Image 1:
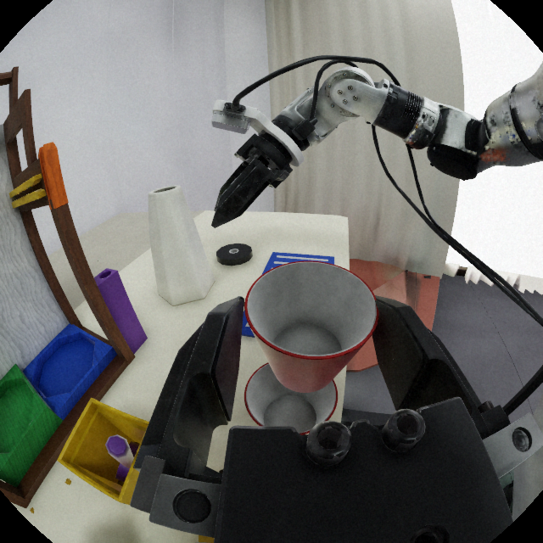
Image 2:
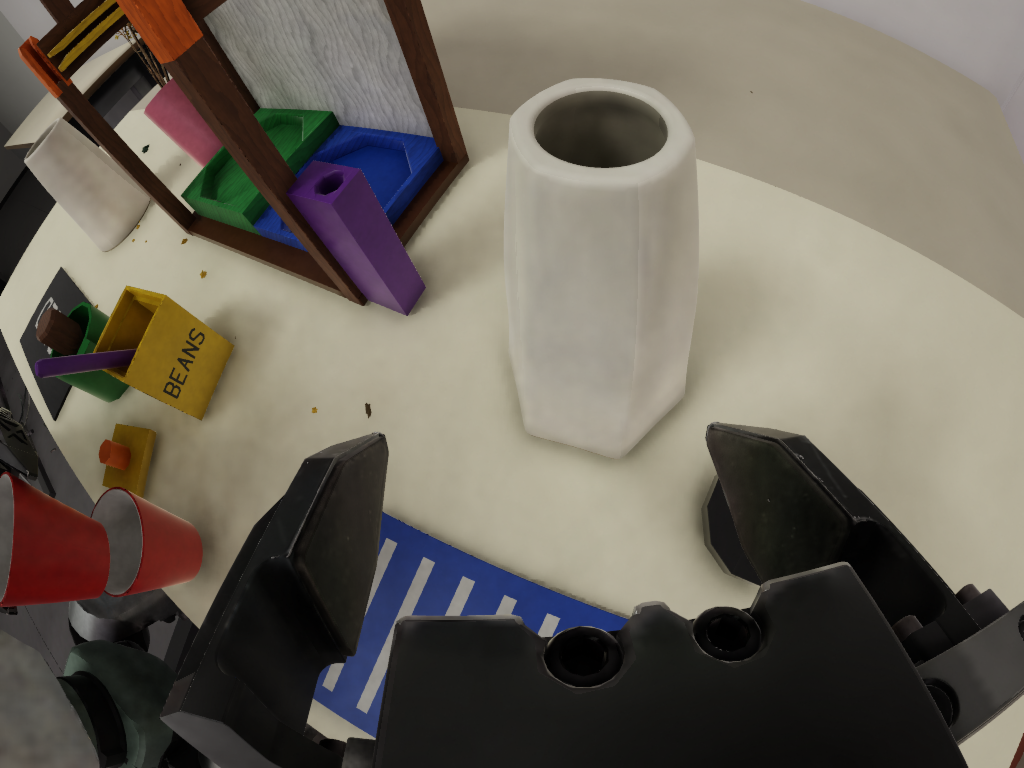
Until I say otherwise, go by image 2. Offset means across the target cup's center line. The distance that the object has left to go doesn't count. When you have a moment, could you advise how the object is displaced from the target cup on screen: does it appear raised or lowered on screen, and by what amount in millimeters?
Lowered, 9.8 mm
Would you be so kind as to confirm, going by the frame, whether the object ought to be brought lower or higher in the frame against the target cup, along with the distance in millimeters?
Higher, 9.8 mm
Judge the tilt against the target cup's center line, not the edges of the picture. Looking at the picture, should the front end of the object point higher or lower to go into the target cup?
higher
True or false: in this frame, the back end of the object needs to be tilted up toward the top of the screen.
False
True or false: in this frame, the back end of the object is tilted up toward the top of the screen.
True
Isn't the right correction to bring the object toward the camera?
No
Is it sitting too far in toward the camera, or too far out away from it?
Too far in toward the camera
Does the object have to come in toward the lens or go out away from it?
out
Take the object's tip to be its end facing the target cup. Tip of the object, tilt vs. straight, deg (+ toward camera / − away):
6°
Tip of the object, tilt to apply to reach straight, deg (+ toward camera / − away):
-6°
